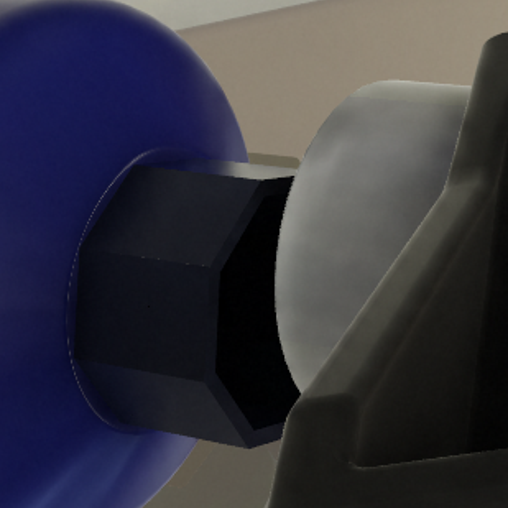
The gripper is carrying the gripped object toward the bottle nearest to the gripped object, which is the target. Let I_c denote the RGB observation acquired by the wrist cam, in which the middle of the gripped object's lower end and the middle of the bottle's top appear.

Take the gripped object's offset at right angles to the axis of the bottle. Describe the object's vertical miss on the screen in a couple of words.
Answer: Too far up
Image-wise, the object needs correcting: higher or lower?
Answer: Lower
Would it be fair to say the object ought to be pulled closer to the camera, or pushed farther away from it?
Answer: pulled
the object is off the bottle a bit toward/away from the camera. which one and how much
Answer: away, 3 mm
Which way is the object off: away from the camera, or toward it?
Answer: away
